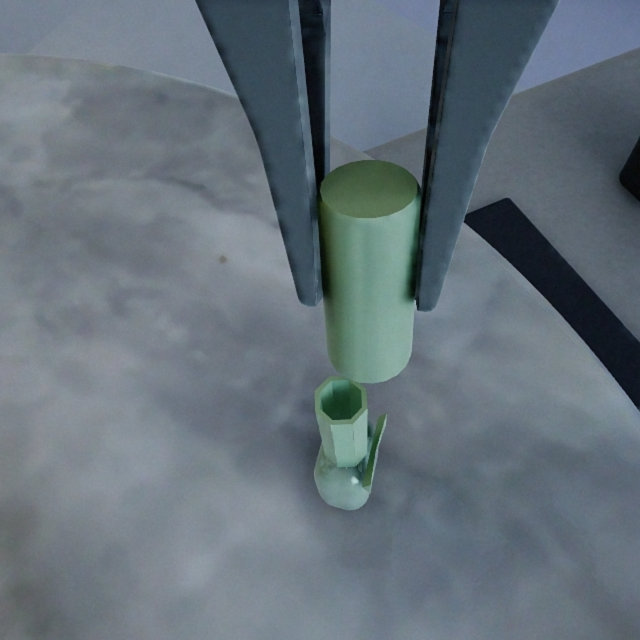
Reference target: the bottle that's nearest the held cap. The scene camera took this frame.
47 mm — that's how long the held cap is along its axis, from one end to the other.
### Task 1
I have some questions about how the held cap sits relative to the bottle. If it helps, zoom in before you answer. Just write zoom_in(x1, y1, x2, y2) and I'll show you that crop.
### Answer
zoom_in(210, 180, 540, 510)
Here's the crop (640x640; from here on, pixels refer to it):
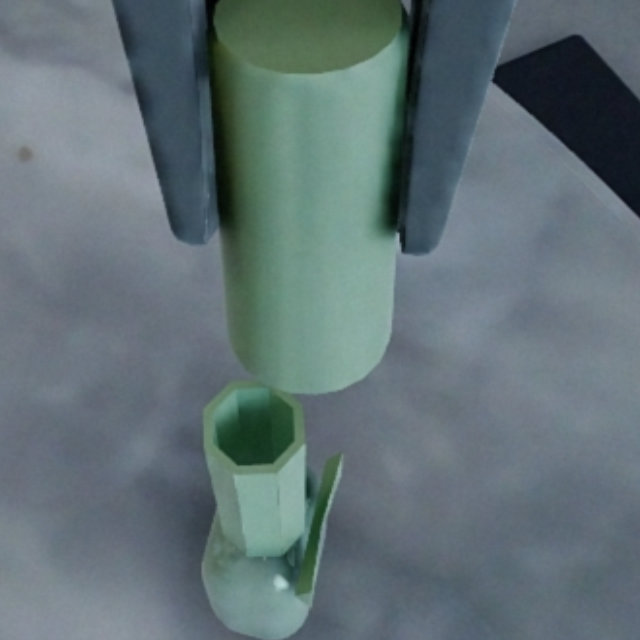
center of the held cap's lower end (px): [307, 326]
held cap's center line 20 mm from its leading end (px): [307, 217]
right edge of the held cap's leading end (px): [390, 322]
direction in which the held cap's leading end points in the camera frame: [0.07, 0.65, 0.76]
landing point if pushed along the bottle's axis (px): [307, 412]
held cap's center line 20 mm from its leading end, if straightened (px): [308, 240]

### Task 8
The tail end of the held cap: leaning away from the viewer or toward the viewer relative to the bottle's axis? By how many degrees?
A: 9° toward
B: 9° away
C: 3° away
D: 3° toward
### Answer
B

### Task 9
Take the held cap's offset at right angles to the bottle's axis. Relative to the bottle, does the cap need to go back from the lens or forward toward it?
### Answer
Forward toward the lens, 1.7 mm.

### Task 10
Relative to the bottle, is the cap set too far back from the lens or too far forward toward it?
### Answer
Too far back from the lens, 1.7 mm.

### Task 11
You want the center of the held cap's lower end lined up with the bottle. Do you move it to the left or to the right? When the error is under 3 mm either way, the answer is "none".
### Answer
left

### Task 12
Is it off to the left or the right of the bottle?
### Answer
right
